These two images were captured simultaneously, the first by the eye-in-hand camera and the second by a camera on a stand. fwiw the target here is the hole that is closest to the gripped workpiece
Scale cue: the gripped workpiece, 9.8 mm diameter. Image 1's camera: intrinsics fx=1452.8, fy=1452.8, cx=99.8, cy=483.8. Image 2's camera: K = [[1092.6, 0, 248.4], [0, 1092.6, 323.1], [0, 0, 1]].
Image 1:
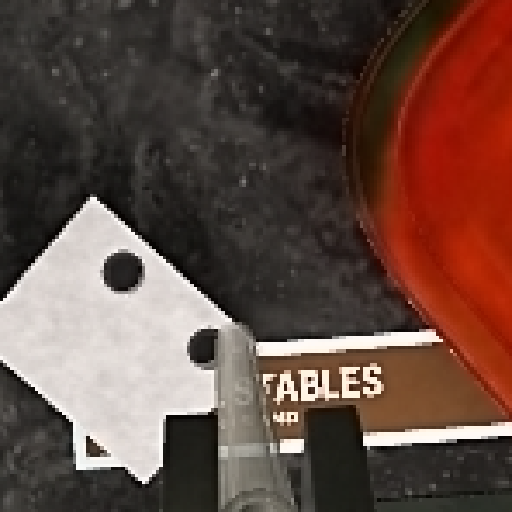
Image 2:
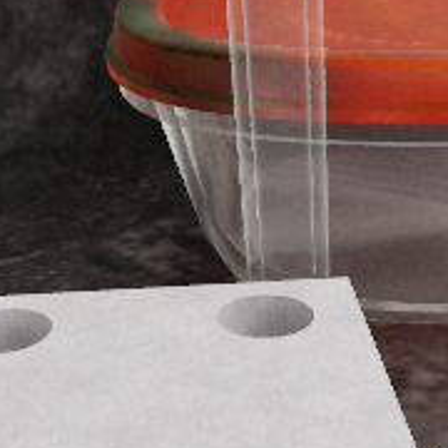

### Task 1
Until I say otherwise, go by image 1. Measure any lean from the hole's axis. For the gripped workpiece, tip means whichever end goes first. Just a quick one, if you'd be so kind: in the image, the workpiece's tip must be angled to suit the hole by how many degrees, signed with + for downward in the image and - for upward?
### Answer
+2°
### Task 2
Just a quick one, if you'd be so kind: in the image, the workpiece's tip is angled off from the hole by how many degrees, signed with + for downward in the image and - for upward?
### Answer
-2°
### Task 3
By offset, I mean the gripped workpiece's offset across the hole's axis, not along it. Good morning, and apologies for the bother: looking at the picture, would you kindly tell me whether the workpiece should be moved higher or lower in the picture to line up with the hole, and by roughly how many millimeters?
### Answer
Lower, by 2 mm
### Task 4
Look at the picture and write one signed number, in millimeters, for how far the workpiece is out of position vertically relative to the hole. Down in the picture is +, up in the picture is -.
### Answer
-2 mm
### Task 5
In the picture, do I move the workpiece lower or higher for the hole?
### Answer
Move it lower in the picture.
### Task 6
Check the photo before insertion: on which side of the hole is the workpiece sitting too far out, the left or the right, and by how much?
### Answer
The right, 6 mm
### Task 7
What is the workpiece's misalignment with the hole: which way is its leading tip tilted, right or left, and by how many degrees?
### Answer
Right, 5 degrees
